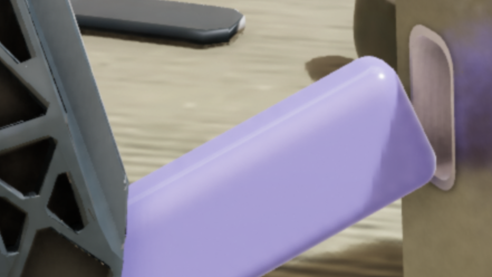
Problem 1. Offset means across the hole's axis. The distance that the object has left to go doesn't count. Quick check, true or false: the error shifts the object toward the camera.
True

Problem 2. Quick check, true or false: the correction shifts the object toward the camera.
False

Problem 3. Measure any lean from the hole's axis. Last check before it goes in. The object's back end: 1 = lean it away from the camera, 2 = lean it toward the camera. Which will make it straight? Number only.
2

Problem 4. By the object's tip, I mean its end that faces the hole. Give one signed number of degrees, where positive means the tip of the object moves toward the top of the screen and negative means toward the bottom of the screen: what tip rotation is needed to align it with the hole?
-15

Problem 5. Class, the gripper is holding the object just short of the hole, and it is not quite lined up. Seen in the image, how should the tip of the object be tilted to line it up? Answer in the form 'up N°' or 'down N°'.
down 15°
